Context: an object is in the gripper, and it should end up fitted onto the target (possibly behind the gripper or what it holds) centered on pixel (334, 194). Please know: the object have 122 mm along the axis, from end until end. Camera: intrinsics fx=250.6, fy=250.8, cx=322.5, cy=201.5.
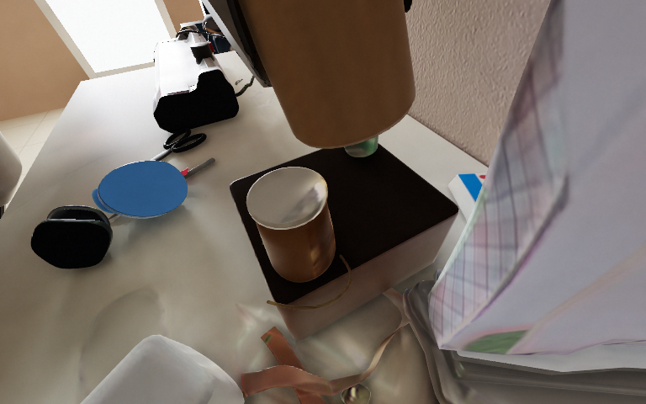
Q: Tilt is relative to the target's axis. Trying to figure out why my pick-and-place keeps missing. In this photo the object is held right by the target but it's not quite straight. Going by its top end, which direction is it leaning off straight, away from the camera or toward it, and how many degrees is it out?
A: Away from the camera, 2°
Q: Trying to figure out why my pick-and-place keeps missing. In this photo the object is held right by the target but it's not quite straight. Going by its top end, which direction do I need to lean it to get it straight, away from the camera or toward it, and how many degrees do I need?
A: Toward the camera, 2°
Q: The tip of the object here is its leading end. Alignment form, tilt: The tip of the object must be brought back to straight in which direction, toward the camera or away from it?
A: The tip must be brought back 2° away from the camera.
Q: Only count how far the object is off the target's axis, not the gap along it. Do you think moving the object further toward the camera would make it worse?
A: Yes
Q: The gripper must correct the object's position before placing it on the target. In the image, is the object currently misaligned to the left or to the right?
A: To the right
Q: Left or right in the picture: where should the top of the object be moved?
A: Right
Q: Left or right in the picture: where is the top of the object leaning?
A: Left
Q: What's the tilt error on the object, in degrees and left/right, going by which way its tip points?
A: 16° right
